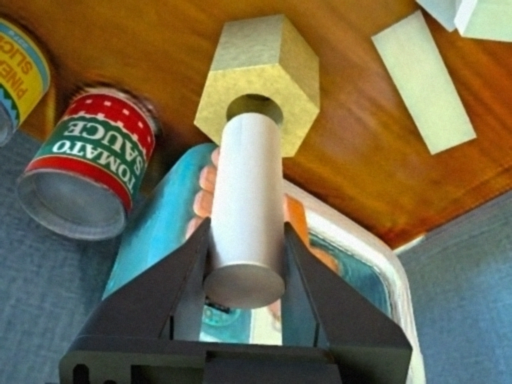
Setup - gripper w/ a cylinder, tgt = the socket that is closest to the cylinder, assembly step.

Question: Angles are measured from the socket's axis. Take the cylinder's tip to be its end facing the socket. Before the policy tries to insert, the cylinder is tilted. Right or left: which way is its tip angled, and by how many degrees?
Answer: Left, 5 degrees

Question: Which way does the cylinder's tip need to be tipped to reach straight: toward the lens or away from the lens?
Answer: Toward the lens, by 4°.

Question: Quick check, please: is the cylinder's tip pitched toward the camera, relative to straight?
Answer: No

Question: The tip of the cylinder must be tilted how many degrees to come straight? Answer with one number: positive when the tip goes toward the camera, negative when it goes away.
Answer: +4°
